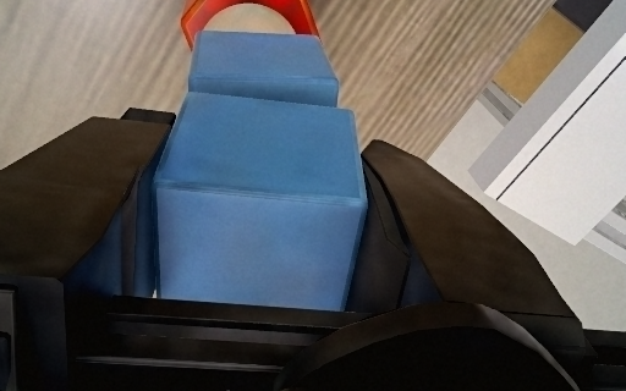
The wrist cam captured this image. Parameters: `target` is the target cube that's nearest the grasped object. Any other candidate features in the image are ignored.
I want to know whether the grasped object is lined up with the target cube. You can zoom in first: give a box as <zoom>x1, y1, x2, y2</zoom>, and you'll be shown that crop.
<zoom>110, 10, 430, 330</zoom>
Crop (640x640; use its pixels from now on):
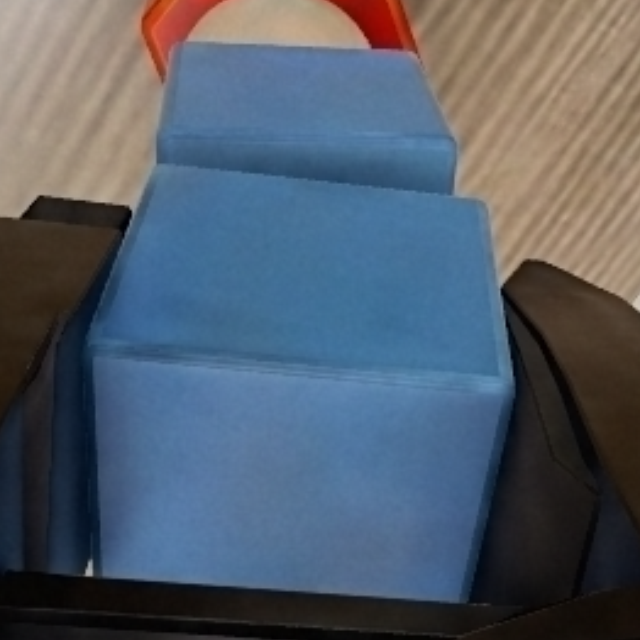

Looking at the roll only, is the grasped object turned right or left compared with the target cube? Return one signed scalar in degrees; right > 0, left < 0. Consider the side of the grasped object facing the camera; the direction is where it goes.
3

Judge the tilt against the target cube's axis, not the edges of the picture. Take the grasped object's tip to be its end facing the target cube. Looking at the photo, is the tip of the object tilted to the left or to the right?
To the right.

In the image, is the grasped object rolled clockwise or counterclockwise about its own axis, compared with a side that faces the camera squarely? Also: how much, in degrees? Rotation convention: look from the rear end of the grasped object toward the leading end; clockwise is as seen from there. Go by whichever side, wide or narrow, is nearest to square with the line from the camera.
0°

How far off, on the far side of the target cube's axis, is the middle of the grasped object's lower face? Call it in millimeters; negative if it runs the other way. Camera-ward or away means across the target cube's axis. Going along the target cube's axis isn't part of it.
1.8

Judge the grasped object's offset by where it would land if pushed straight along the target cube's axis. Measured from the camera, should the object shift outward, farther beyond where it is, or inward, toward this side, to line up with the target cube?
Inward

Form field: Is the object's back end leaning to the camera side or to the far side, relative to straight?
The back end leans 3° to the far side.

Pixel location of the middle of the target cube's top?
(304, 276)

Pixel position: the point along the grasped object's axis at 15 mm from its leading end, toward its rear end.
(298, 417)

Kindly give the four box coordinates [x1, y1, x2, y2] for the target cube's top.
[151, 127, 463, 402]

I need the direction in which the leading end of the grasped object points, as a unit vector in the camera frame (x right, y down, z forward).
[-0.01, -0.57, 0.82]

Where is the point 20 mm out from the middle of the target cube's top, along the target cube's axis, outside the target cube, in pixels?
(317, 382)

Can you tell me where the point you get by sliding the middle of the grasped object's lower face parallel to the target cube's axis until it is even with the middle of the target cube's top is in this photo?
(304, 292)

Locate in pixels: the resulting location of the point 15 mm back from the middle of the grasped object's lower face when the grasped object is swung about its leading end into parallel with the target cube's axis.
(318, 407)
